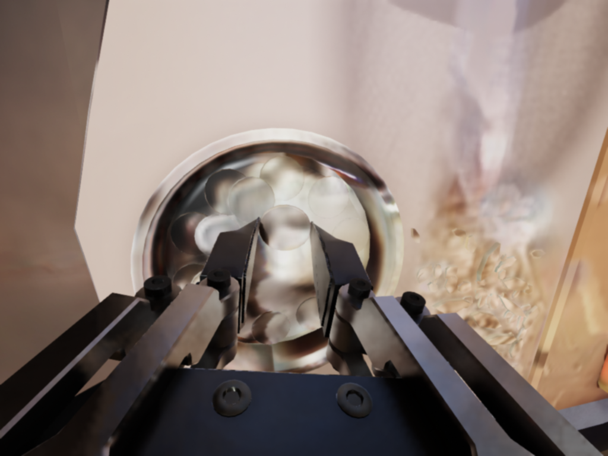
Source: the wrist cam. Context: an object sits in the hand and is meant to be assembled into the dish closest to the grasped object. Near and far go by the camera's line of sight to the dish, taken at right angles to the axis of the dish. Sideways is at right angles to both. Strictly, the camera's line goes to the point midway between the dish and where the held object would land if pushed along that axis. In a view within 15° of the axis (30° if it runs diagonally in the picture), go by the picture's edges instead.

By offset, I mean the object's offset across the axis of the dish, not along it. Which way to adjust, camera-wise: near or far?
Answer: Far.
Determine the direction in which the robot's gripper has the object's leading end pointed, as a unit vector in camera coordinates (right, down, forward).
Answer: [-0.05, -0.52, 0.85]
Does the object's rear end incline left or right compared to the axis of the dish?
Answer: Left
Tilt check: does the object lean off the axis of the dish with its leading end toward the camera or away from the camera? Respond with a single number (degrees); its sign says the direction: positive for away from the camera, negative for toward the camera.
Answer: -9.2
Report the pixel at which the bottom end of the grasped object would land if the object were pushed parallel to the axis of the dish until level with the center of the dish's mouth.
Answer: x=280, y=219
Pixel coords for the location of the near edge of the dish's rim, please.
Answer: x=226, y=149
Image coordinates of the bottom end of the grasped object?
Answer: x=284, y=227
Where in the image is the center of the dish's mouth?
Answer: x=281, y=270
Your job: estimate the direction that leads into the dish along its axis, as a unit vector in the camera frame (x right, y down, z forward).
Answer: [-0.23, -0.30, 0.93]
